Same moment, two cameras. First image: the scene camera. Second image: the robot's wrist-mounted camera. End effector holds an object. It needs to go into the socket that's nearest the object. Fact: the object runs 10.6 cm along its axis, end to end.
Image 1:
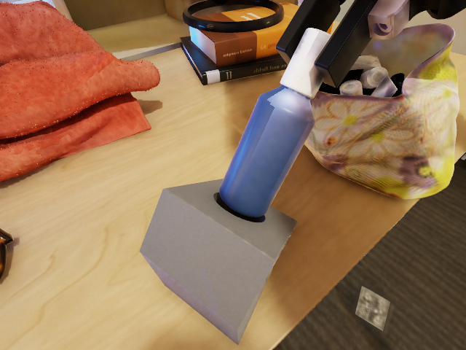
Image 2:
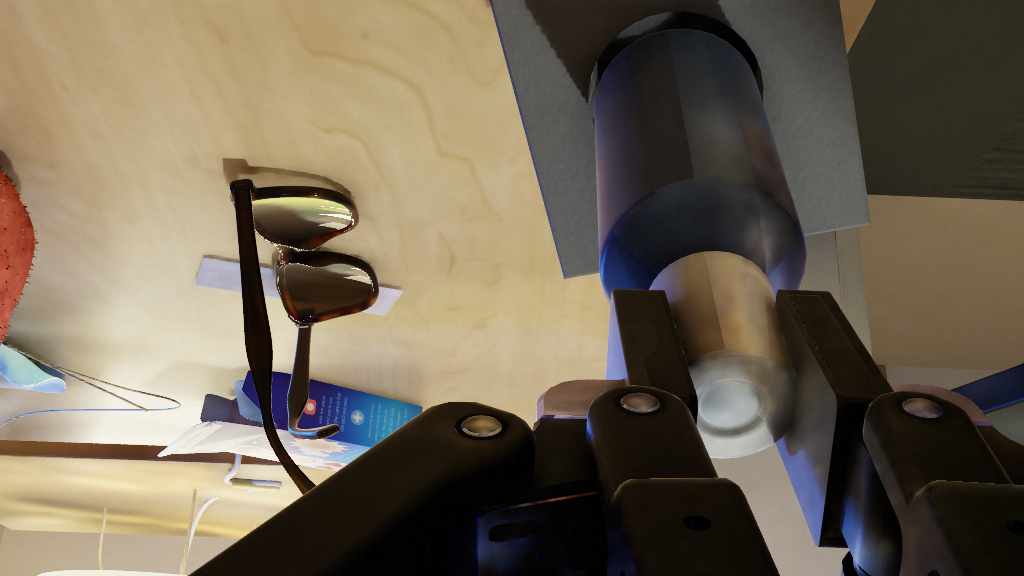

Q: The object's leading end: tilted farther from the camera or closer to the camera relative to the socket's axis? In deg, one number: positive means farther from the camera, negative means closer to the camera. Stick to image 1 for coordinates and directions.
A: +10.3
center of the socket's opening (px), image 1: (239, 206)
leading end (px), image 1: (242, 201)
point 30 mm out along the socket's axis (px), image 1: (258, 167)
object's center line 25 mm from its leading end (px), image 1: (257, 170)
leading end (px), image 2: (674, 100)
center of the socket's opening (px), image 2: (674, 96)
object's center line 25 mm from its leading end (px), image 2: (685, 152)
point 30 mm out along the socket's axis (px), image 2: (672, 138)
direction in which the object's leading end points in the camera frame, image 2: [0.03, -0.56, 0.83]
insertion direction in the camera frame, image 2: [0.14, -0.44, 0.89]
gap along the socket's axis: 4 mm
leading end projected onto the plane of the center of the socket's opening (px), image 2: (674, 95)
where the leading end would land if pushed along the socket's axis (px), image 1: (239, 206)
